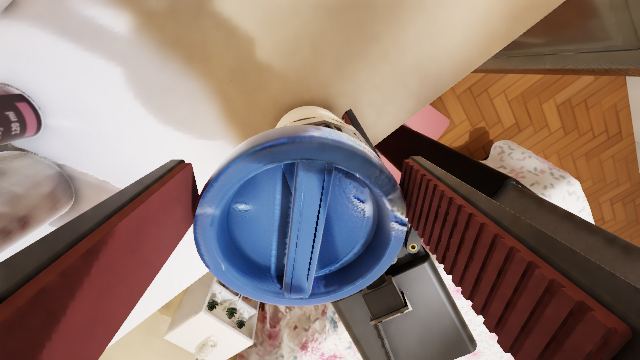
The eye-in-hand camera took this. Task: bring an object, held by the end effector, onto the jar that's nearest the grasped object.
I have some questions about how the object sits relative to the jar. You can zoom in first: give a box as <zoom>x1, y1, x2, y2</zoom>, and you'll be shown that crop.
<zoom>130, 40, 450, 360</zoom>
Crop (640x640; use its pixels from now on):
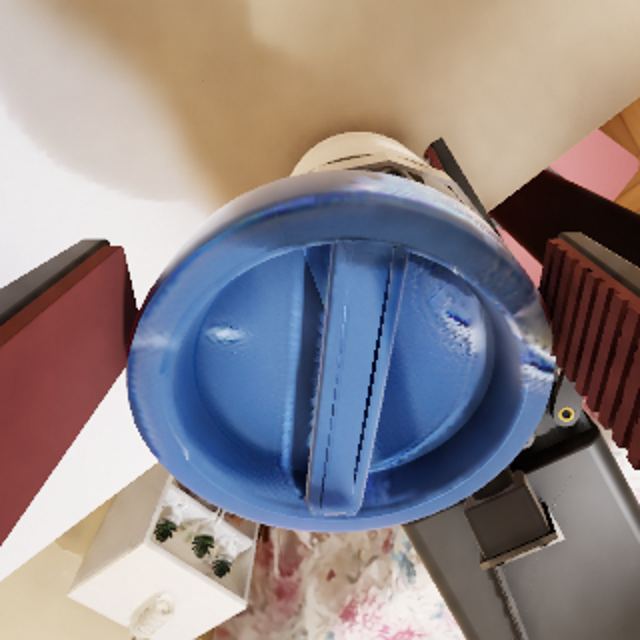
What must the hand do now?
Swing the object's back end 3 degrees toward the viewer, pivoting on its leading end. Shift the object 9.9 mm to the right and 1.8 mm away from the viewer. Then slide it straight on.
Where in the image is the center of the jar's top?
(377, 288)
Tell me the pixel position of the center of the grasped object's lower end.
(348, 351)
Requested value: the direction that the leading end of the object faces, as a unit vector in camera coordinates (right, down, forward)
[-0.09, -0.47, 0.88]
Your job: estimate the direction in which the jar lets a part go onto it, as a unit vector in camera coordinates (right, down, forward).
[-0.09, -0.42, 0.90]
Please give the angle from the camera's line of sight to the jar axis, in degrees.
26
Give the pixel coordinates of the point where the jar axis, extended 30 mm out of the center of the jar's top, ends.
(388, 340)
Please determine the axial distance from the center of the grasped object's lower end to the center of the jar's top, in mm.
34.9
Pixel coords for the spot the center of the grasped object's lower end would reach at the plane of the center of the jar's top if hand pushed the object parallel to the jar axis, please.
(345, 287)
